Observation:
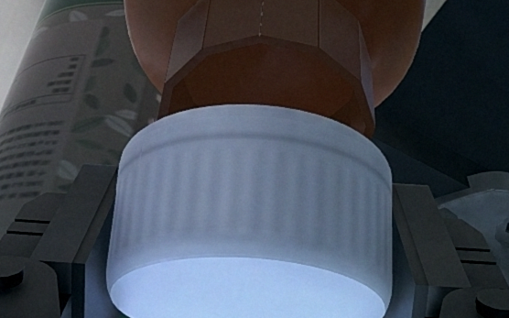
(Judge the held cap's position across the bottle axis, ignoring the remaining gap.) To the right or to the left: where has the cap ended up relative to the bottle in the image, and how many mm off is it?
To the left, 0.8 mm
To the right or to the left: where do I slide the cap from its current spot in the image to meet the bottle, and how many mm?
To the right, 0.8 mm
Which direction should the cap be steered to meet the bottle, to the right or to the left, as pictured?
It should be steered to the right.
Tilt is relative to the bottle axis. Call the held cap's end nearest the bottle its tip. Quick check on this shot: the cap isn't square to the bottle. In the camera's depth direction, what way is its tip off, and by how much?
Toward the camera, 24°
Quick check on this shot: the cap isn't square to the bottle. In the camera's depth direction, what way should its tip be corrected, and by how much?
Away from the camera, 24°
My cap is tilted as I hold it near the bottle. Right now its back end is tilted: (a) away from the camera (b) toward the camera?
a
